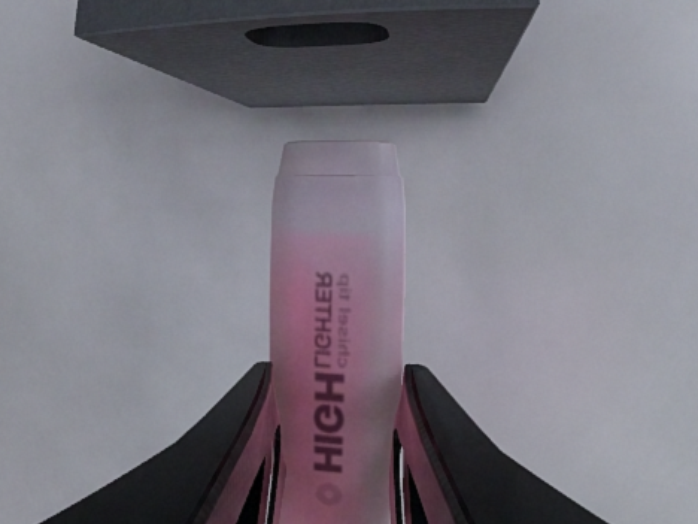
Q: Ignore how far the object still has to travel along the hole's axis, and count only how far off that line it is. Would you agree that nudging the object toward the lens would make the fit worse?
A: No

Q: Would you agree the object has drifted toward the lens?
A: No

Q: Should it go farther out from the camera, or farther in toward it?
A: Farther in toward the camera, 1.6 mm.

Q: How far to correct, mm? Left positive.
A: 4.3 mm
